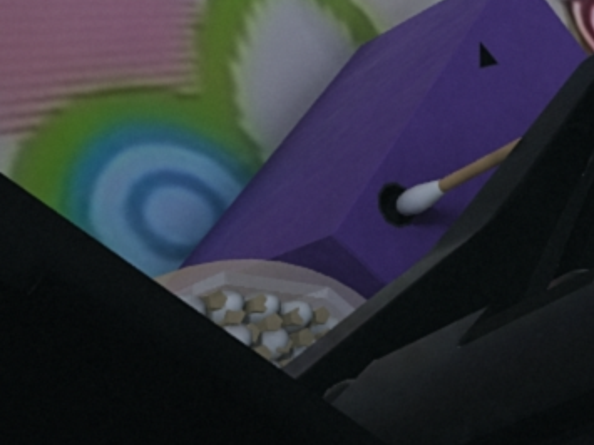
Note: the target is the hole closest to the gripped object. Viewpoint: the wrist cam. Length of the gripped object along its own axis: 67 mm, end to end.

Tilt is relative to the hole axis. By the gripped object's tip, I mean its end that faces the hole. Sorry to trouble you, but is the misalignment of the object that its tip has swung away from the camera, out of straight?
No
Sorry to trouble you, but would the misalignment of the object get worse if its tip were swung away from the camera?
No
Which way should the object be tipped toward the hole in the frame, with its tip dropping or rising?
rising
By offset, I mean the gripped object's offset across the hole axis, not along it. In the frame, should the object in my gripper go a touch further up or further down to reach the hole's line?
up
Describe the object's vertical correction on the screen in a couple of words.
Move it up
